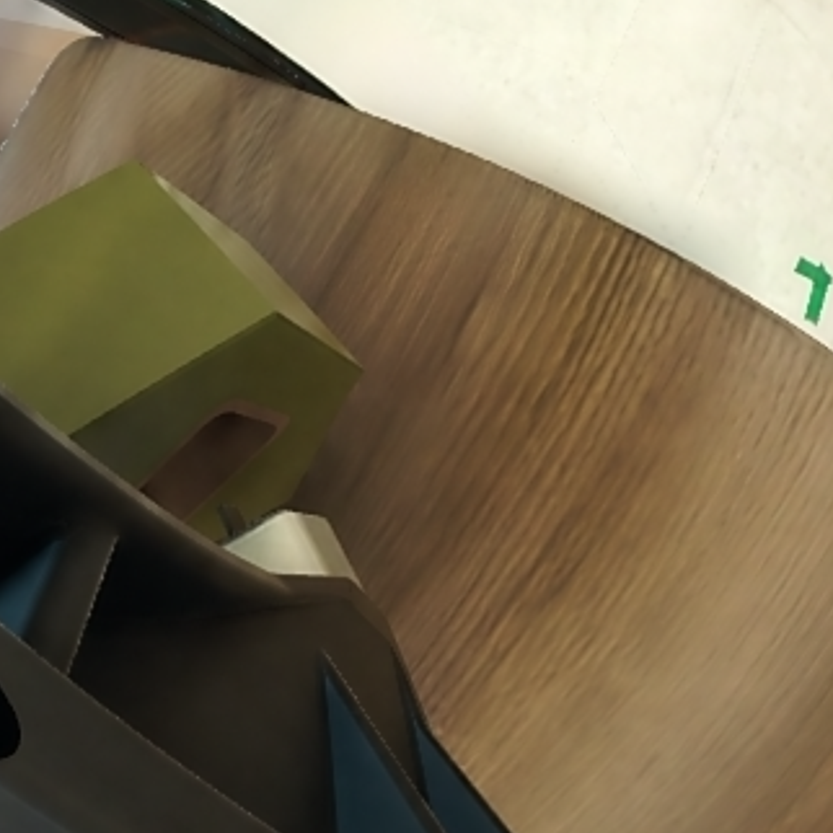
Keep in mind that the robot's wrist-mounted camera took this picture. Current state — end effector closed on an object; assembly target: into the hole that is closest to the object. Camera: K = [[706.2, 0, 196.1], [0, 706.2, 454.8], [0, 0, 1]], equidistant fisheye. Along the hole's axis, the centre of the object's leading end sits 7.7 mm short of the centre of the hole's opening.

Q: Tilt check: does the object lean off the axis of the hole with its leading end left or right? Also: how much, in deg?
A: Right, 9°
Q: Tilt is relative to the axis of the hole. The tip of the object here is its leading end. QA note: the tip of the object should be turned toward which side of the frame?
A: Left
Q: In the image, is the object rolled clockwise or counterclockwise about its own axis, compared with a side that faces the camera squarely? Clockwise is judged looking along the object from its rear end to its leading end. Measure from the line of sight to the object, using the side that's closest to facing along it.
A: Counterclockwise
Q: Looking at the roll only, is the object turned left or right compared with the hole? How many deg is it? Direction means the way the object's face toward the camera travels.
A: Left, 1°
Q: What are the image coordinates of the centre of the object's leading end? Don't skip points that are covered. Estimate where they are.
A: [200, 524]
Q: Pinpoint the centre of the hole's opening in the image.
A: [179, 491]
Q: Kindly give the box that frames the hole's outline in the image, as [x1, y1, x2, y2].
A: [69, 408, 283, 557]
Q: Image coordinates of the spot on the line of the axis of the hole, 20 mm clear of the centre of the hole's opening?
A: [239, 578]
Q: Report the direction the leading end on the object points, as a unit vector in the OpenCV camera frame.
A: [-0.40, -0.82, 0.41]
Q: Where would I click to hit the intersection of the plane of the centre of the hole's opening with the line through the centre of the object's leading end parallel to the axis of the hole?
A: [177, 491]
